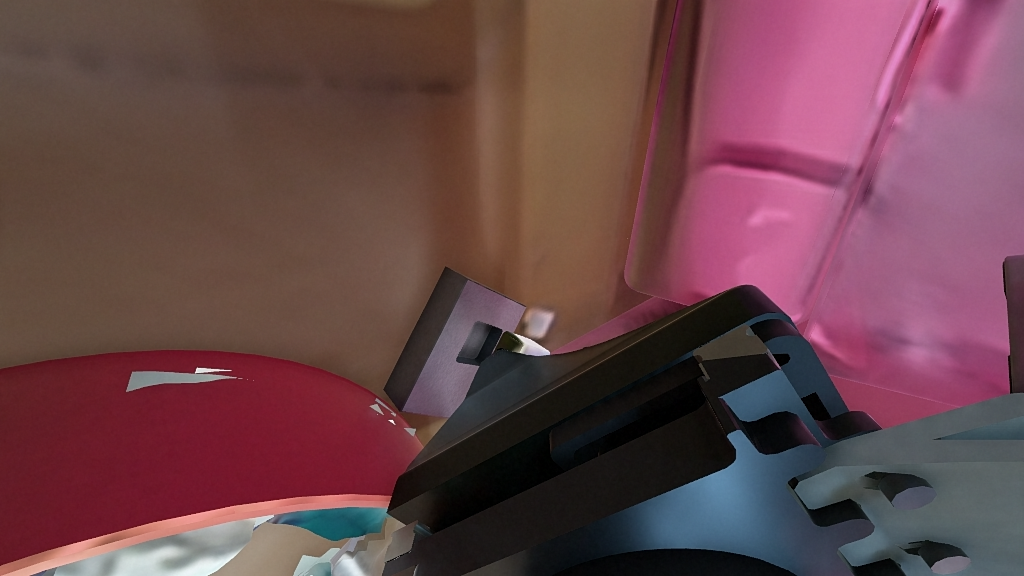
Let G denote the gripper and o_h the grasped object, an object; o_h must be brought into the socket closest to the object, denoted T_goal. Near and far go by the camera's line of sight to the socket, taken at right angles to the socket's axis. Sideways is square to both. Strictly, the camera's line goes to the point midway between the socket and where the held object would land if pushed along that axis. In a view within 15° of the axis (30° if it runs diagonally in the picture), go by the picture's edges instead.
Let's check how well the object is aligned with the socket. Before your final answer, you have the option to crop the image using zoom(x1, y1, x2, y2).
zoom(410, 270, 550, 410)
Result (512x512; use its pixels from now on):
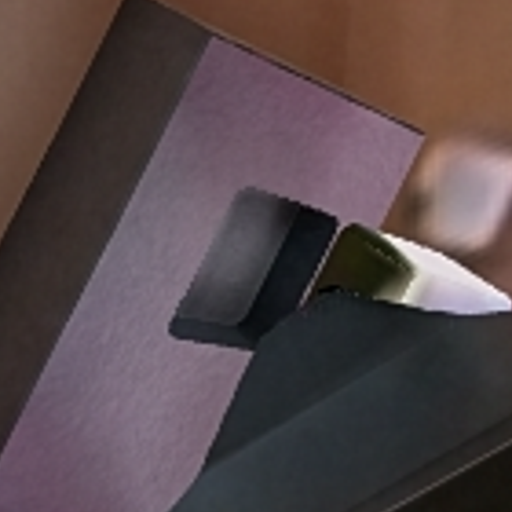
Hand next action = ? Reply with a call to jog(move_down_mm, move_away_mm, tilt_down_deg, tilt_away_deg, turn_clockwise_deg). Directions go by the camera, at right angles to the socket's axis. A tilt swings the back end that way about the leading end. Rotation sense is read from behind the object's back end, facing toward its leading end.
jog(3.9, -0.5, 0, 4, 0)
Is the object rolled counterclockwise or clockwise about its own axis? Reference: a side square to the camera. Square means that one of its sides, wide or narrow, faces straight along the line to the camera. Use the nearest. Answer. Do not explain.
counterclockwise
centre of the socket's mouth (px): [256, 275]
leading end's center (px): [360, 315]
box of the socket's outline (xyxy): [164, 180, 343, 363]
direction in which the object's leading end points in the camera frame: [-0.57, -0.27, 0.78]
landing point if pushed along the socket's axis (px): [275, 253]
